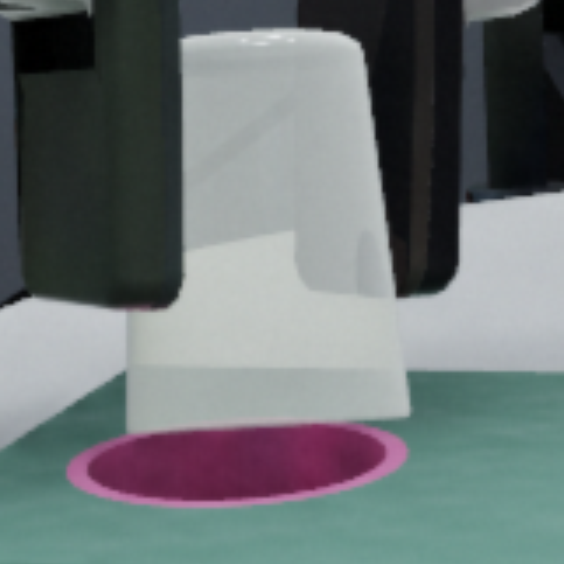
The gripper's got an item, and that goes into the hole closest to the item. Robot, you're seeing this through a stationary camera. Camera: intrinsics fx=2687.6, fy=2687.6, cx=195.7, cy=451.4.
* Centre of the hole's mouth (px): (236, 459)
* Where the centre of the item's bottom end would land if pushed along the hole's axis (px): (270, 464)

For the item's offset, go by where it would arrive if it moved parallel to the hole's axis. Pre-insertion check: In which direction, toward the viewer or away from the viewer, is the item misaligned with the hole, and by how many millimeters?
Toward the viewer, 2.8 mm
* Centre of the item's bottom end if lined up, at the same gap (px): (234, 420)
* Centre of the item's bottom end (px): (268, 425)
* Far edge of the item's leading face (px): (267, 423)
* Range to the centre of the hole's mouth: 25.7 cm
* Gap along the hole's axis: 3.8 mm
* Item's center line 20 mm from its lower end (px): (255, 212)

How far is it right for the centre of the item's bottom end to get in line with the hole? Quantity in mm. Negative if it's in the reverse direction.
-3.2

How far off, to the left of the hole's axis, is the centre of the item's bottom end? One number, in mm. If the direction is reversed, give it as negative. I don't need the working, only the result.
-3.2
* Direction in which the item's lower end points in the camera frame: [0.06, 1.00, 0.02]
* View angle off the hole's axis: 75 degrees
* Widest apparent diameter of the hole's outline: 300 px
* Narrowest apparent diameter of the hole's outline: 77 px

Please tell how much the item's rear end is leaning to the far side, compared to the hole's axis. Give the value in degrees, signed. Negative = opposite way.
13

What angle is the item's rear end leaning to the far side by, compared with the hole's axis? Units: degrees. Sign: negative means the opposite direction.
13
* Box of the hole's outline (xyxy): [87, 422, 386, 500]
